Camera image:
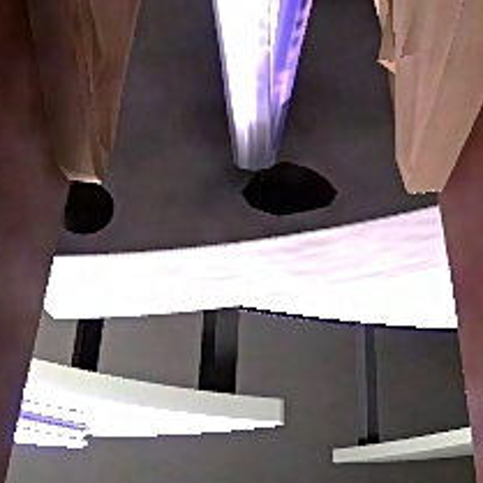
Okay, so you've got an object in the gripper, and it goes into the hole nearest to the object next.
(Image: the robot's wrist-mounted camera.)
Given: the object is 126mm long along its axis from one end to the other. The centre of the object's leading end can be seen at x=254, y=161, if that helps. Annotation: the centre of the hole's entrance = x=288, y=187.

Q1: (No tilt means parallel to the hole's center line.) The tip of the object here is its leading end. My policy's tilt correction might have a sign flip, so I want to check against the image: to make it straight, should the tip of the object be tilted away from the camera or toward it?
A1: The tip should be tilted away from the camera.
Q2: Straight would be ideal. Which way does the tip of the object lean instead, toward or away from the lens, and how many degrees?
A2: Toward the lens, 4°
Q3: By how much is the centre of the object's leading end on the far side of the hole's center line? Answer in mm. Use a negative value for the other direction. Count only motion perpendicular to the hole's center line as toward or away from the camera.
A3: 4
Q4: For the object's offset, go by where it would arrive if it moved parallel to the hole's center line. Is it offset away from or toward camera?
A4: Away
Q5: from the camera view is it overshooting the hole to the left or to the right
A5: to the left
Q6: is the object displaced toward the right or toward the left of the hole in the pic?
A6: toward the left
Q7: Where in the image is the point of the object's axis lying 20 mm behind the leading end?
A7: x=257, y=86
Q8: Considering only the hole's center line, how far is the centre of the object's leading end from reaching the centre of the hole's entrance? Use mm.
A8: 0 mm
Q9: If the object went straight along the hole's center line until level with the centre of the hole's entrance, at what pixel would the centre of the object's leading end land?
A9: x=254, y=162
